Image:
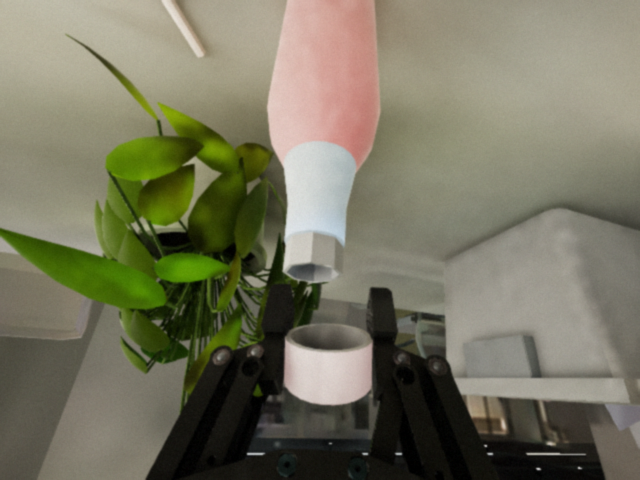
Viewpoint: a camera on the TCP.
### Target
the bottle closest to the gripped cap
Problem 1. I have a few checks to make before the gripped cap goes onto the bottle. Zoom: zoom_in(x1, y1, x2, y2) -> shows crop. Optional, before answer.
zoom_in(200, 220, 450, 470)
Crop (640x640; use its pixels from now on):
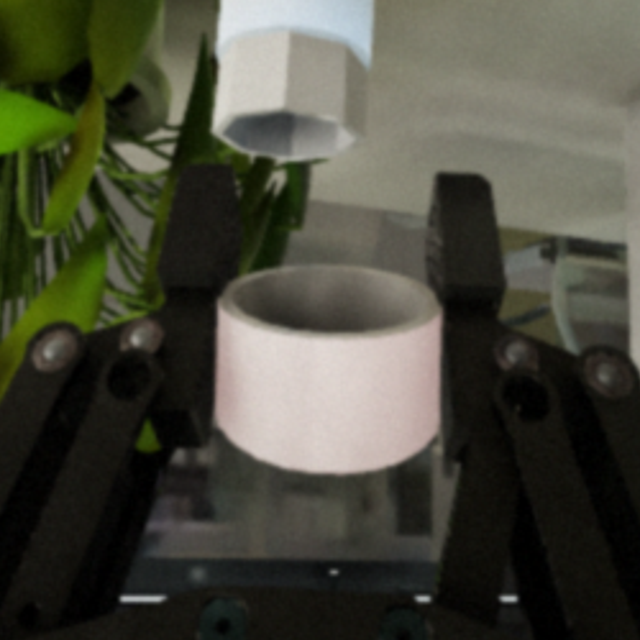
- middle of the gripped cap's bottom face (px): (329, 296)
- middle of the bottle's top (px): (288, 136)
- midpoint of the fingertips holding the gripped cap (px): (332, 225)
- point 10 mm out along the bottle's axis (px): (284, 197)
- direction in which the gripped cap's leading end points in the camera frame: [0.02, -1.00, 0.00]
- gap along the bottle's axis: 25.6 mm
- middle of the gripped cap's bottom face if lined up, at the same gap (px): (277, 303)
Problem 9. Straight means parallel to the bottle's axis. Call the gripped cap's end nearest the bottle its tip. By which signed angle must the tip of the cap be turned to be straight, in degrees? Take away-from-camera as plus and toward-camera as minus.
+26°
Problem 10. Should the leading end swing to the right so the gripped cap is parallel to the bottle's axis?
yes
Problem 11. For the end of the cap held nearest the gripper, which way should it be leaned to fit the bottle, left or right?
left
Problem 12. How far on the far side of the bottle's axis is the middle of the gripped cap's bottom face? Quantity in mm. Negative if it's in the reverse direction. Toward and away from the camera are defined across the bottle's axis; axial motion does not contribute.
-9.1
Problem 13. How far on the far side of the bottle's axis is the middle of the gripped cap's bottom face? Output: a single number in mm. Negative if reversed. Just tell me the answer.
-9.1
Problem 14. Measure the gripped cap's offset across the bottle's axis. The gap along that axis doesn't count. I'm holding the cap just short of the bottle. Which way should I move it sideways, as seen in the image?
Left.
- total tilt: 26°
